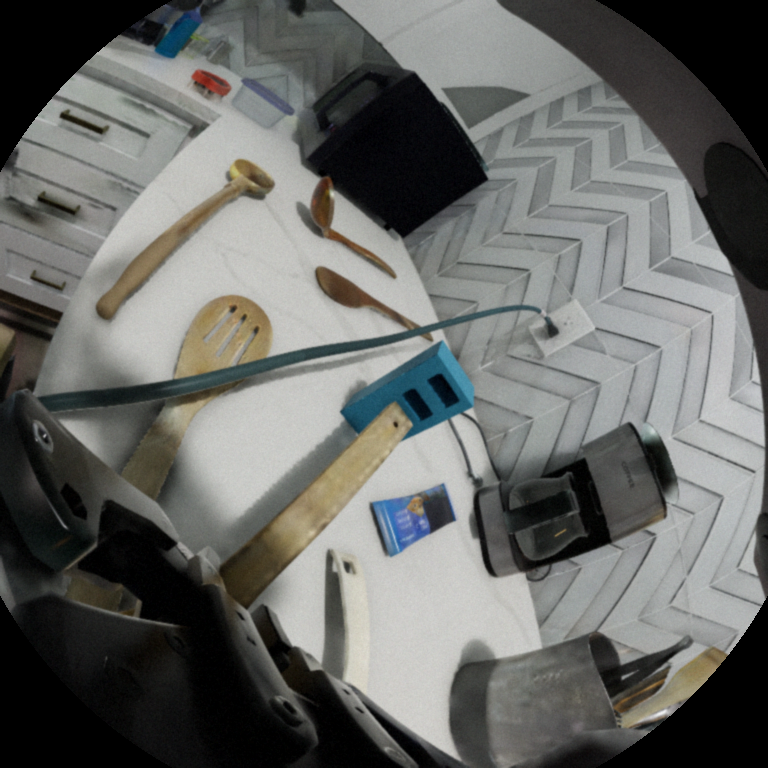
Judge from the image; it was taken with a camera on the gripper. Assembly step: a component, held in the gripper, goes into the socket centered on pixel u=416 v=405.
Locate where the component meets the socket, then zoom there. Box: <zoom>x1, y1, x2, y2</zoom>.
<zoom>330, 380, 460, 510</zoom>
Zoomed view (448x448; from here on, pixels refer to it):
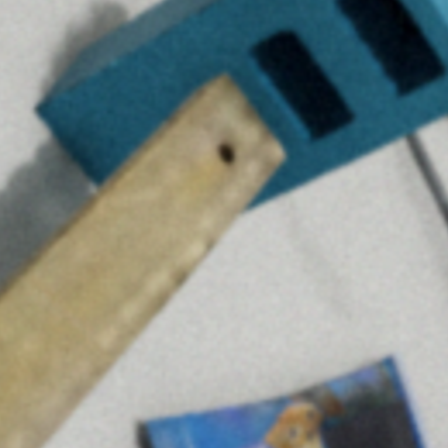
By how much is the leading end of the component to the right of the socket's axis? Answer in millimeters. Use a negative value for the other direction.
-9
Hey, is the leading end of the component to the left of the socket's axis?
yes
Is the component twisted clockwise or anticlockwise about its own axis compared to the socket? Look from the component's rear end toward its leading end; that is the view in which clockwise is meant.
anticlockwise
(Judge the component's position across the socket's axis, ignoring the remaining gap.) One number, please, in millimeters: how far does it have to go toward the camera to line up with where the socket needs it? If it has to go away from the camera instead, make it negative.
+5 mm
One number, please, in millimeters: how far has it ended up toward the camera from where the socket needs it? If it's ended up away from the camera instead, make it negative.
-5 mm
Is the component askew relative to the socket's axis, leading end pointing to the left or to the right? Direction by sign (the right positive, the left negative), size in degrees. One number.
11
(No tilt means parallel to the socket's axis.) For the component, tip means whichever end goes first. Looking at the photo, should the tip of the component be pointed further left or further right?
It should be pointed further left.
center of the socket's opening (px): (299, 86)
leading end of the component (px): (244, 120)
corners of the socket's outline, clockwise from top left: (239, 53), (289, 25), (357, 119), (307, 144)
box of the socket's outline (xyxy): [239, 25, 357, 144]
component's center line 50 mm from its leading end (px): (135, 234)
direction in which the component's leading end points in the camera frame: [0.46, -0.36, 0.81]
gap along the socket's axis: 15 mm
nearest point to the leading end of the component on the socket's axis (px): (286, 118)
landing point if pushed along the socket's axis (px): (258, 89)
